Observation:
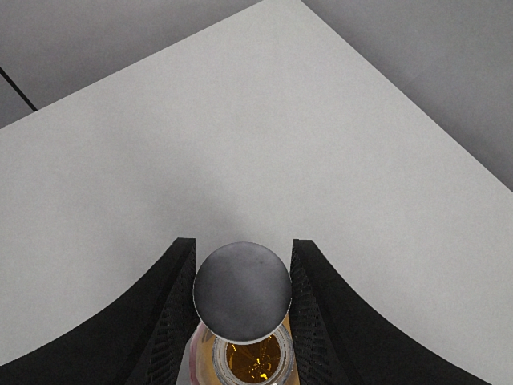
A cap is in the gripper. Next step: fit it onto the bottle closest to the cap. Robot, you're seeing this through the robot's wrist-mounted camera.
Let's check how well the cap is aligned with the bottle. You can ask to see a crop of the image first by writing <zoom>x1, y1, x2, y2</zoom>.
<zoom>110, 135, 360, 385</zoom>
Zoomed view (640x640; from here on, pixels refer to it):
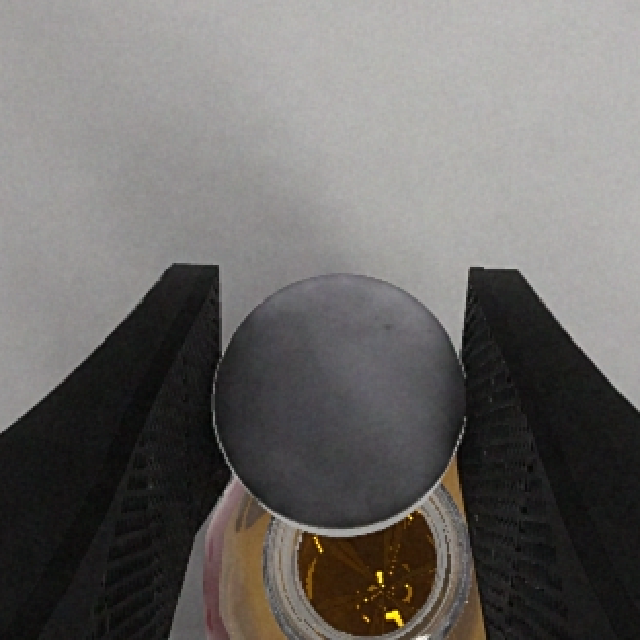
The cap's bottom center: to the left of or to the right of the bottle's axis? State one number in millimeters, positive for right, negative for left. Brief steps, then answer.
Bottom at [342, 411], bottle at [364, 548]
Gap along the axis ≈ 9.4 mm
Pushed straight on, it lands at [345, 424]
Its miss has a component of 19.9 px left
Scale that way ≈ 7.43 px/mm
Offset = 19.9 / 7.43 = 2.7 mm
Answer: -2.7
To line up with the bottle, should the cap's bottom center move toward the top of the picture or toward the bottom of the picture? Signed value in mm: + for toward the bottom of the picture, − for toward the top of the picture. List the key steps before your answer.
Bottom at [342, 411], bottle at [364, 548]
Gap along the axis ≈ 9.4 mm
Pushed straight on, it lands at [345, 424]
Its miss has a component of 124.3 px toward the top of the picture
Scale that way ≈ 7.82 px/mm
Offset = 124.3 / 7.82 = 15.9 mm
Answer: +15.9
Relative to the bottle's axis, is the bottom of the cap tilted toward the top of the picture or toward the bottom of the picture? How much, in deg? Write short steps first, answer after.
Bottom at [342, 411]
10 mm back along its center line: [340, 396]
If it were straight, that would be at [338, 396]
The difference has a component of 0.3 px toward the top of the picture
At about 8.43 px/mm, that's 0.3 / 8.43 = 0.0 mm
Its top leans asin(0.0 / 10) = 0° that way
Answer: 0°
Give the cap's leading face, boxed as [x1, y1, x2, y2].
[225, 299, 458, 537]
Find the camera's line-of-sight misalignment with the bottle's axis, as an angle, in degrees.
4
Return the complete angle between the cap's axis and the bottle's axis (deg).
2
